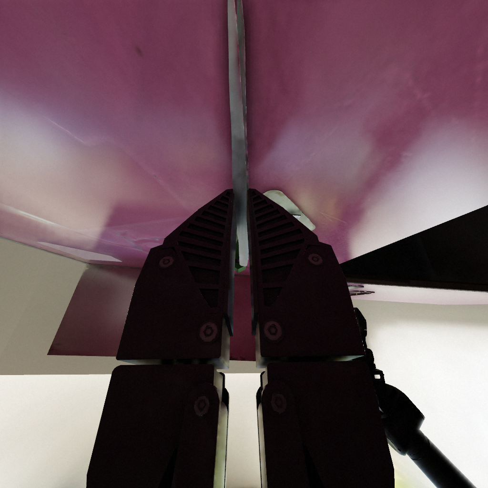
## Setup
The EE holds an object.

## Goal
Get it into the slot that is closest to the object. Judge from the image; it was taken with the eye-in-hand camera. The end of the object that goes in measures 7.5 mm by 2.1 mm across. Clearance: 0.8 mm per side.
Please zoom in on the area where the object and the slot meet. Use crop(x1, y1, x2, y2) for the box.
crop(190, 220, 290, 320)
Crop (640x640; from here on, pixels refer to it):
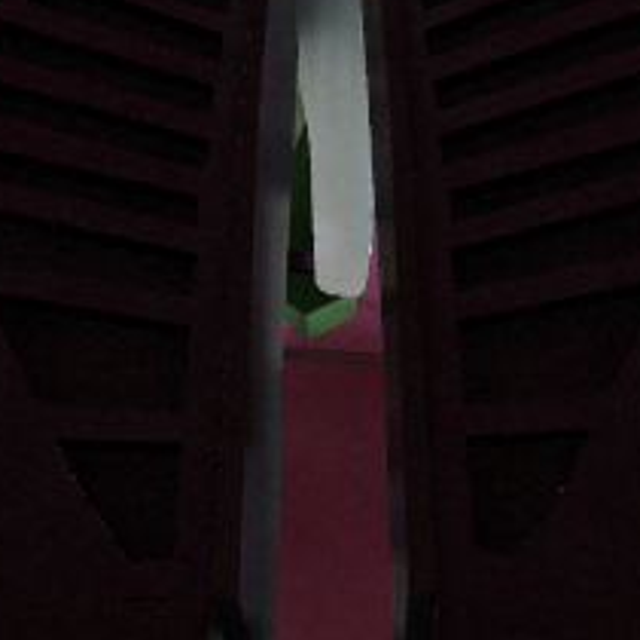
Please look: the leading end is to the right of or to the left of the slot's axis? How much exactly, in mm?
5.1 mm right
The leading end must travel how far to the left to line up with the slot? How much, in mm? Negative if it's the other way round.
5.1
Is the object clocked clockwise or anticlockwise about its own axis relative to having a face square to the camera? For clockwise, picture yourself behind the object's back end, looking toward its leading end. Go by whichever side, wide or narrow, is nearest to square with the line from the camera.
Clockwise
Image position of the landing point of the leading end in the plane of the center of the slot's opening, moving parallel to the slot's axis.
(342, 305)
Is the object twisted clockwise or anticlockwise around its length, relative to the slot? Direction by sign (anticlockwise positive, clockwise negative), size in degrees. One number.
-6
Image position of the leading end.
(341, 289)
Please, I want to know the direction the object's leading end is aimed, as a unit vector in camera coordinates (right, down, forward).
[0.01, 0.60, 0.80]
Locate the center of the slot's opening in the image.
(309, 261)
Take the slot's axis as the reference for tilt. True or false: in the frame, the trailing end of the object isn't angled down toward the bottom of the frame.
True
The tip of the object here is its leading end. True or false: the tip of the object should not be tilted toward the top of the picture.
False
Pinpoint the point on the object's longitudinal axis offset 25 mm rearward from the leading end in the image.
(339, 190)
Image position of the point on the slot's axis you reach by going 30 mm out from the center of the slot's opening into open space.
(300, 196)
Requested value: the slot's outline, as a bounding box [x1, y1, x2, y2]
[279, 249, 338, 274]
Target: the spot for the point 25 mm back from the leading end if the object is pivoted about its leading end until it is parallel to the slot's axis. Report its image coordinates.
(339, 237)
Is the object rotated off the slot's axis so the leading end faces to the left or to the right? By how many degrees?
0°
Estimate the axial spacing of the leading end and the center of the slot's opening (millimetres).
9.6
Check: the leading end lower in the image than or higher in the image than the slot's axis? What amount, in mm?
6.8 mm lower
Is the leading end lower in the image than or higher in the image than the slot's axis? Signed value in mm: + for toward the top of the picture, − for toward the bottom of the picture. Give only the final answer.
-6.8
